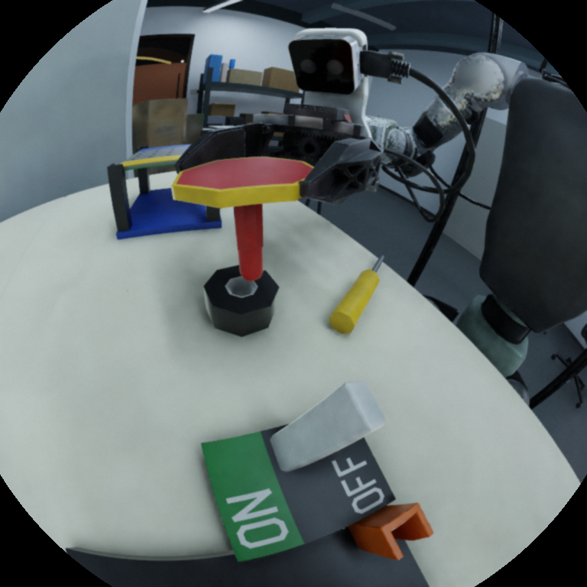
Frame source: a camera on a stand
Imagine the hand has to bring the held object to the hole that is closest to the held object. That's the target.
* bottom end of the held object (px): (251, 275)
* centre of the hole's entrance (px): (241, 286)
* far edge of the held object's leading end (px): (252, 268)
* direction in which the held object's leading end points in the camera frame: [-0.05, 0.74, 0.67]
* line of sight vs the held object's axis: 52°
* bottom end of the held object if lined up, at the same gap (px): (241, 268)
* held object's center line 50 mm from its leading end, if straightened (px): (259, 187)
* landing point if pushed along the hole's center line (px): (250, 293)
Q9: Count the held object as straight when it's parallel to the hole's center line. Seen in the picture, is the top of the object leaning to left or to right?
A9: left
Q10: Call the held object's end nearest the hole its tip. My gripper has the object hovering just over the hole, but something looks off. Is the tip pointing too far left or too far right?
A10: Too far right.
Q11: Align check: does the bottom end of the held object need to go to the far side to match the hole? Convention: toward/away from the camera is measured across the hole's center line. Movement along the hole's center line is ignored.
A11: yes
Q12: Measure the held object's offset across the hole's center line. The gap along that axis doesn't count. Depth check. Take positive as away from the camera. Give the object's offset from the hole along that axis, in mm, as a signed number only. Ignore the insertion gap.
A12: -6.4
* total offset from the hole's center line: 8.7 mm
